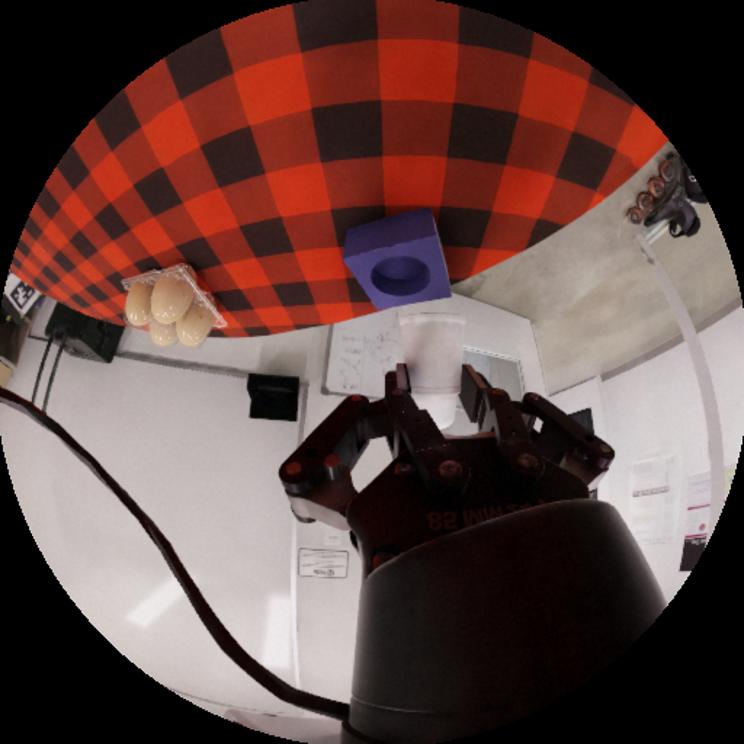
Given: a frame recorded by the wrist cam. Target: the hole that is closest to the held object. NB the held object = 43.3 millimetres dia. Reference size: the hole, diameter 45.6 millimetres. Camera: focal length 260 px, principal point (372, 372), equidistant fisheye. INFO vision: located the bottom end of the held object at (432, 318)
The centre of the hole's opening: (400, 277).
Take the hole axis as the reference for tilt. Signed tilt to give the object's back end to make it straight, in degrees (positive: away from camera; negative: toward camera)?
-25°
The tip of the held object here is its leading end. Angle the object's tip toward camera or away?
away
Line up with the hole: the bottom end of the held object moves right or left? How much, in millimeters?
left, 20 mm
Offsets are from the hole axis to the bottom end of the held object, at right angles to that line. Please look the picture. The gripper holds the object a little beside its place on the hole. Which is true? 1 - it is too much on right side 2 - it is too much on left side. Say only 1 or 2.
1
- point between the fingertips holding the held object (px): (432, 375)
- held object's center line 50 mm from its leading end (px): (432, 394)
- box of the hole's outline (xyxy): [370, 256, 431, 296]
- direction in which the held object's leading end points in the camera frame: [-0.01, -1.00, -0.05]
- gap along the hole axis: 41 mm
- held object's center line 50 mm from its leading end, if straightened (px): (436, 391)
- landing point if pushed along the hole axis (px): (427, 273)
